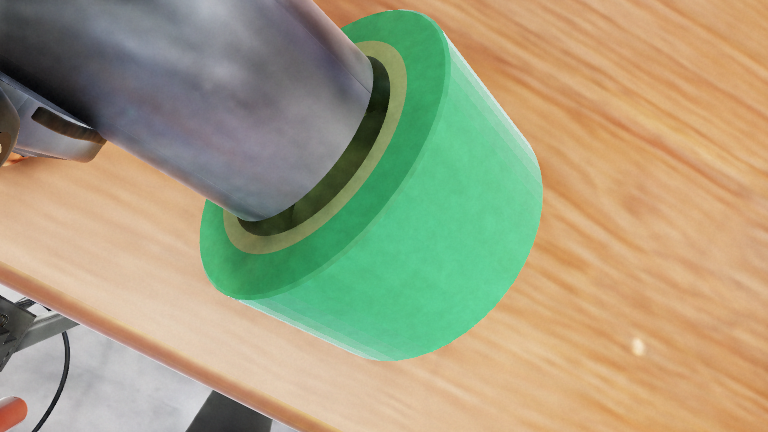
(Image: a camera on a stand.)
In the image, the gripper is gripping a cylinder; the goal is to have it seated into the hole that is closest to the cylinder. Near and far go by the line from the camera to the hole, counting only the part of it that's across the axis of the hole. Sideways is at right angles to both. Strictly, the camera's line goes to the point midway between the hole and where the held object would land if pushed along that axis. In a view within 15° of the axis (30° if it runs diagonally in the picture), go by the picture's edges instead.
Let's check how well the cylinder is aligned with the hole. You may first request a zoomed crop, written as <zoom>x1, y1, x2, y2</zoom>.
<zoom>70, 0, 490, 420</zoom>
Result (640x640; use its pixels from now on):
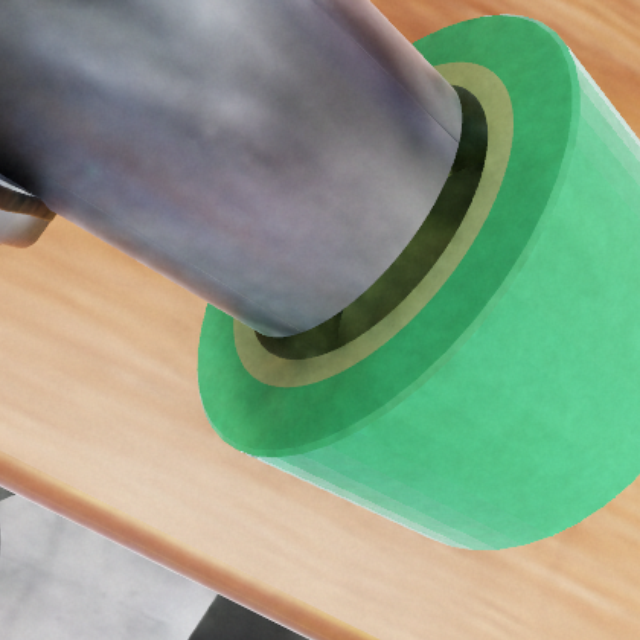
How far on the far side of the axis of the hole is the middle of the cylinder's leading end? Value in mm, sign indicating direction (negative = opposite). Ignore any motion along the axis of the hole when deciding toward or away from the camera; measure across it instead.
-2.7
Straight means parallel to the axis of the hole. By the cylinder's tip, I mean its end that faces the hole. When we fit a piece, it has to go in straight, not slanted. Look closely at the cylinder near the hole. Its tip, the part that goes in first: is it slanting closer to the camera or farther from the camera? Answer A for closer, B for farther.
A
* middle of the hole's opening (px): (359, 214)
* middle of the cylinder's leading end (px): (344, 201)
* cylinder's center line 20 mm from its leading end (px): (223, 106)
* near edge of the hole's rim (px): (429, 270)
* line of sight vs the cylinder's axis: 66°
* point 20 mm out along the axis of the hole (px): (247, 125)
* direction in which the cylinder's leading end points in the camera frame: [0.63, 0.48, 0.61]
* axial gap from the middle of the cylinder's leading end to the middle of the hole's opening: 4.4 mm
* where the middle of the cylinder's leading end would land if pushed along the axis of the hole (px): (366, 219)
